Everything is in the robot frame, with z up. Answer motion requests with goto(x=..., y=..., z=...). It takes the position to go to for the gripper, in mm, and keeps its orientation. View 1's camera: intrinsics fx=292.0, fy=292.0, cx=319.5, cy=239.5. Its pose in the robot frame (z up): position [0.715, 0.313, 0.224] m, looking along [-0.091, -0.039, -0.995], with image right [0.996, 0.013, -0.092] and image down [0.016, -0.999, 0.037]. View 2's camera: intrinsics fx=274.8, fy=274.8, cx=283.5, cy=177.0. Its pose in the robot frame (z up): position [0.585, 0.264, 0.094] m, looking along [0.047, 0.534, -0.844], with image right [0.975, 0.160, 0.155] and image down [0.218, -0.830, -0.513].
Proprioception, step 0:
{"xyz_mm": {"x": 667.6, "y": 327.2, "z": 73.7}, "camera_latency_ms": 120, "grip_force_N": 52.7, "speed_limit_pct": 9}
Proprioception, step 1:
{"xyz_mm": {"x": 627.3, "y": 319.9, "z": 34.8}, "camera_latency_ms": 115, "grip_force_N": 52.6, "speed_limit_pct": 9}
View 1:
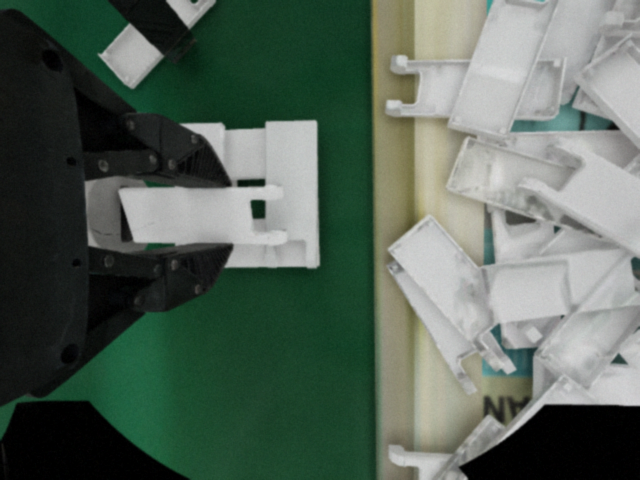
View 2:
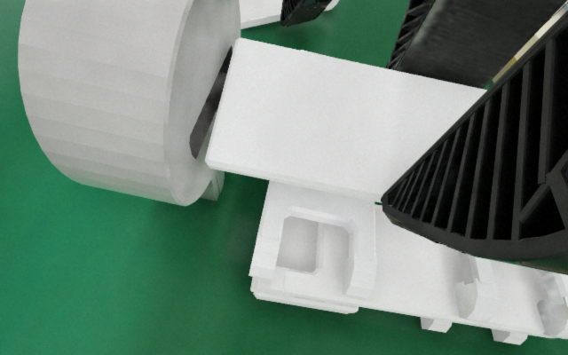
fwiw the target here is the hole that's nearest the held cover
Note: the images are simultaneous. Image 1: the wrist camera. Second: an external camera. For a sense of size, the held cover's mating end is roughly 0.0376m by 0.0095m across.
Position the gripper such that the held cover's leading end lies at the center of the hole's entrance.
goto(x=624.6, y=320.8, z=34.7)
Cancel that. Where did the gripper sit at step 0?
{"x": 667.6, "y": 327.2, "z": 73.7}
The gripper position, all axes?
{"x": 627.3, "y": 319.9, "z": 34.8}
